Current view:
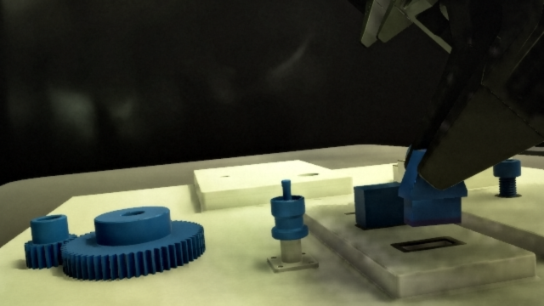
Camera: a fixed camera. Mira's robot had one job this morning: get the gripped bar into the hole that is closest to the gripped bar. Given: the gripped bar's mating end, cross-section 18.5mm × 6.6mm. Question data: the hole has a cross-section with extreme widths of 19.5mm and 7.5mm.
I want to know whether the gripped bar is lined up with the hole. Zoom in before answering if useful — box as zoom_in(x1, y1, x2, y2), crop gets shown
zoom_in(380, 156, 530, 306)
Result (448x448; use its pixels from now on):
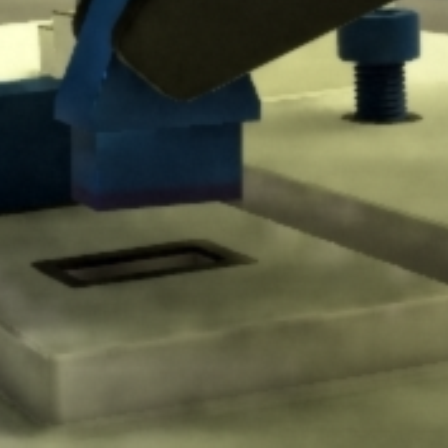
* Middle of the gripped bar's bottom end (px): (156, 199)
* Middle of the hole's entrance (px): (140, 262)
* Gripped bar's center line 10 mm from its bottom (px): (155, 116)
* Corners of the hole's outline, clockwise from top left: (53, 265), (195, 245), (229, 259), (82, 280)
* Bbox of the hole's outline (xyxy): [53, 245, 229, 280]
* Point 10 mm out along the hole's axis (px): (136, 181)
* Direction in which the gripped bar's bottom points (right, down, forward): [0.04, 0.99, 0.09]
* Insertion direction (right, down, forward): [0.08, 0.99, 0.08]
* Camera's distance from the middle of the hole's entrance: 18.5 cm
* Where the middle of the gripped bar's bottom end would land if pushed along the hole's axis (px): (160, 269)
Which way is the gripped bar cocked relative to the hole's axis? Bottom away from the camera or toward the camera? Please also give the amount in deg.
0°
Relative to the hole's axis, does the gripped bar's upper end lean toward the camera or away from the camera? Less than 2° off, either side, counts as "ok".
ok
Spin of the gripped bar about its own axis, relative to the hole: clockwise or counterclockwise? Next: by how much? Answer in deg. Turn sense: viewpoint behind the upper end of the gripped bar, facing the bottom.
1° clockwise
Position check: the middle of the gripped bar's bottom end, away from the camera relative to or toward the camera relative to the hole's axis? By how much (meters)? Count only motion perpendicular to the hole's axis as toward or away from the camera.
0.0030 m toward
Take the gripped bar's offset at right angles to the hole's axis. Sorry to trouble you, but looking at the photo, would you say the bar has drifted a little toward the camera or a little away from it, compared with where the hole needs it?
toward
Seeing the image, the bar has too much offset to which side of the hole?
The right
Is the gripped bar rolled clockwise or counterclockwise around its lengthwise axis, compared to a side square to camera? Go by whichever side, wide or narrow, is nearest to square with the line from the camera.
Counterclockwise
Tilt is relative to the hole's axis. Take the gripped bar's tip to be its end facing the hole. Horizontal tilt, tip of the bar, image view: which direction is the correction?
Right
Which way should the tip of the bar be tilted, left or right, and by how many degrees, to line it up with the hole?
Right, 3 degrees
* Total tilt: 3°
